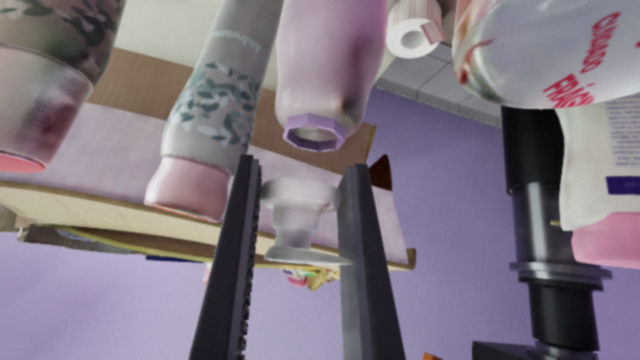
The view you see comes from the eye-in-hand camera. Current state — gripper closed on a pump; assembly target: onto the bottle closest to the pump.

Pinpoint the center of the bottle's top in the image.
[313, 139]

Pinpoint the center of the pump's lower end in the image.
[302, 188]

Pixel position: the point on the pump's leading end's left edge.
[262, 184]

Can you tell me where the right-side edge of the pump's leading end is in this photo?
[341, 192]

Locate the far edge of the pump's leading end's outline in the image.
[300, 197]

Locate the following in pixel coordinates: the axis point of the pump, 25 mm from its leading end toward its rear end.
[295, 253]

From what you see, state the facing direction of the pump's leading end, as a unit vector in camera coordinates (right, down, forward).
[0.08, -0.95, 0.29]

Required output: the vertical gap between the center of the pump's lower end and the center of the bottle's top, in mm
21.2 mm

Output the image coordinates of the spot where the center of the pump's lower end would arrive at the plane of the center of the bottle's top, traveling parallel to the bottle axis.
[309, 139]

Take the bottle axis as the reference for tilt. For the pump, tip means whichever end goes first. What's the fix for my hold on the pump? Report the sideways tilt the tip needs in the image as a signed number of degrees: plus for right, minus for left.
3°

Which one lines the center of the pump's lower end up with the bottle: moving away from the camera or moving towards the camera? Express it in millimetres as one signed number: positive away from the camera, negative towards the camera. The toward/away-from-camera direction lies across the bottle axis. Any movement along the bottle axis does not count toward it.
-0.5

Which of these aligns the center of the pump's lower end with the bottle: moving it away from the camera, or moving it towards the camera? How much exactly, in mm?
towards, 0.5 mm
